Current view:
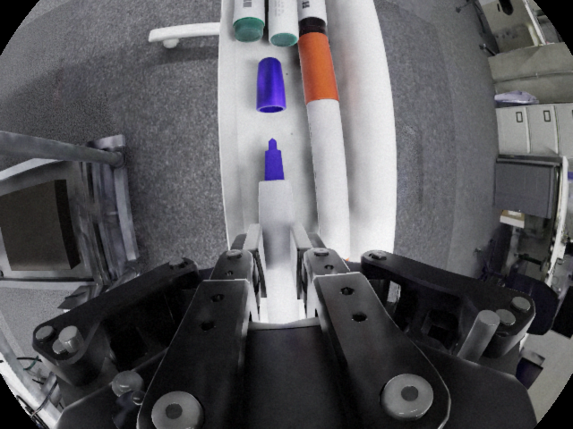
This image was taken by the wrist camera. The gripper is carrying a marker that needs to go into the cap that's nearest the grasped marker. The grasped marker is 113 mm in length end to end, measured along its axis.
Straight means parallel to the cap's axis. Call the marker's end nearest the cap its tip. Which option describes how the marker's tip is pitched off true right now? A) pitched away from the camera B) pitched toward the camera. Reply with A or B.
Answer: A
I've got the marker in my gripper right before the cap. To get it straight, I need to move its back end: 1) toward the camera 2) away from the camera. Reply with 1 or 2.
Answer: 2
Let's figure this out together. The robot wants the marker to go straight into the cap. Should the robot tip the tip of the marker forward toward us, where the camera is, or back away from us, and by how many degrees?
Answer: Forward toward us, 6 degrees.
